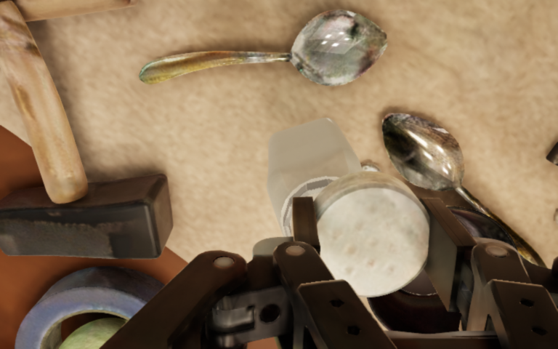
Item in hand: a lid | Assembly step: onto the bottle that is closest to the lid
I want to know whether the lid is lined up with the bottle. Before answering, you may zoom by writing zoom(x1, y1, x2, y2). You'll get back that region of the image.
zoom(180, 89, 440, 349)
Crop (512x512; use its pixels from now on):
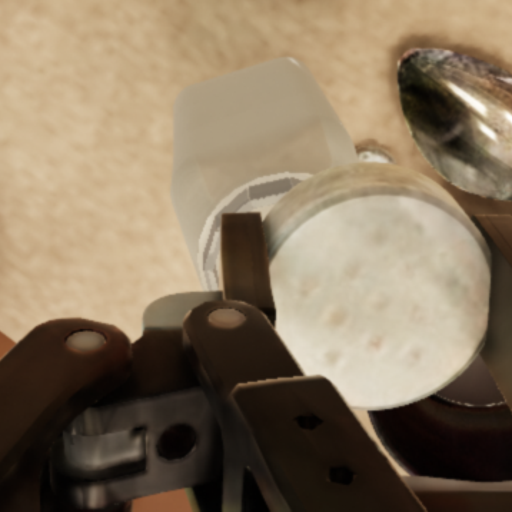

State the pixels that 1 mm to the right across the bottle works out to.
4.8

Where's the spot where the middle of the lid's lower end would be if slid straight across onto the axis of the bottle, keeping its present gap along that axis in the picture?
(301, 323)

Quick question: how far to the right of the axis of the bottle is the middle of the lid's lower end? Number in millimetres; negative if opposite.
13.3

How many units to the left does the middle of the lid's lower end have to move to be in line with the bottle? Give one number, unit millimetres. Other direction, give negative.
13.3

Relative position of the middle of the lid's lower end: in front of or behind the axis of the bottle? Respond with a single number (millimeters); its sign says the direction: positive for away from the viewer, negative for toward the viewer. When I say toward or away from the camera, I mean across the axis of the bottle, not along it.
-7.4

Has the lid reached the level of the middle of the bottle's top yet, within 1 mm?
No

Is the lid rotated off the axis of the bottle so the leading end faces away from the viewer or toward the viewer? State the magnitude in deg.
0°

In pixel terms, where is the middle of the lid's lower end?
(360, 267)

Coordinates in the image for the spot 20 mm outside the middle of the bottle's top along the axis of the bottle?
(299, 315)

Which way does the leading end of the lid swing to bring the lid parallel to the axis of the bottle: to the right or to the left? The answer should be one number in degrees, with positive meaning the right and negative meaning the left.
1

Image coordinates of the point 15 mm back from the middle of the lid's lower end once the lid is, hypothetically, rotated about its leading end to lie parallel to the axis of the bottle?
(375, 303)

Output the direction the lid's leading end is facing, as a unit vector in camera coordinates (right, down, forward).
[-0.01, -0.30, 0.95]

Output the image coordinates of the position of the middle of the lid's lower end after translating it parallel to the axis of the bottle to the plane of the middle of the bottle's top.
(342, 221)

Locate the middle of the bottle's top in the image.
(289, 272)
